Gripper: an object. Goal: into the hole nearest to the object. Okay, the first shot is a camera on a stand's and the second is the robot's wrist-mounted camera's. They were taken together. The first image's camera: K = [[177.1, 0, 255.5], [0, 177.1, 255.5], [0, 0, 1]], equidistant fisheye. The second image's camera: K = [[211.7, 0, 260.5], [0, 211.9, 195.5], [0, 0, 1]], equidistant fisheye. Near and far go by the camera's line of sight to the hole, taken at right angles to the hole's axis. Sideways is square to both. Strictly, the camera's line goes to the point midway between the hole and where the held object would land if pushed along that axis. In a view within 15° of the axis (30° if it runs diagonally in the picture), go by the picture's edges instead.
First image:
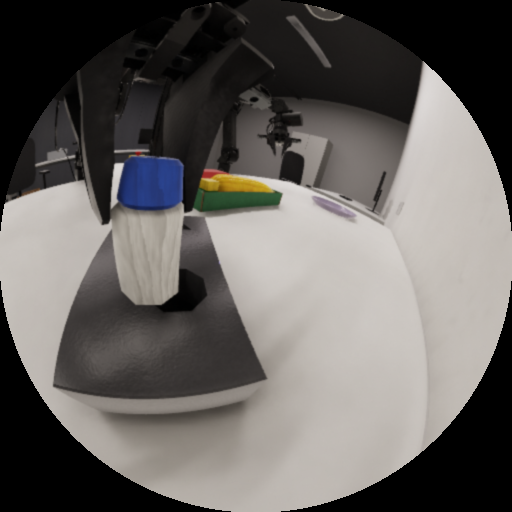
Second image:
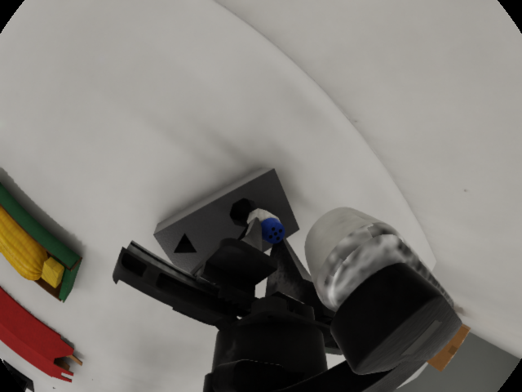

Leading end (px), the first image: [150, 286]
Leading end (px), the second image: [258, 219]
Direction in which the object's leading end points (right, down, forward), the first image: [-0.28, 0.84, 0.46]
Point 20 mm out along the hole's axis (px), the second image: [250, 218]
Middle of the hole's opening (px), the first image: [175, 287]
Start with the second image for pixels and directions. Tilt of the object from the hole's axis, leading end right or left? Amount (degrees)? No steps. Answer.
Right, 3 degrees
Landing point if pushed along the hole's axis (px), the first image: [153, 301]
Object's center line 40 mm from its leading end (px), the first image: [151, 177]
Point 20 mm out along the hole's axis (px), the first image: [175, 250]
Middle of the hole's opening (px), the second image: [244, 212]
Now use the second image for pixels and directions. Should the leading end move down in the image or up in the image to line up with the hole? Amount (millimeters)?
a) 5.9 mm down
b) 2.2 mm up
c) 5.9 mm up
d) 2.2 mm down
c
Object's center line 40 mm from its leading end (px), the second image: [272, 231]
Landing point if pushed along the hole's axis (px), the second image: [255, 217]
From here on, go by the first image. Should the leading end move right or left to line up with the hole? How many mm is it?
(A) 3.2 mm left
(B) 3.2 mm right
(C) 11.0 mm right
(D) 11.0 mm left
C
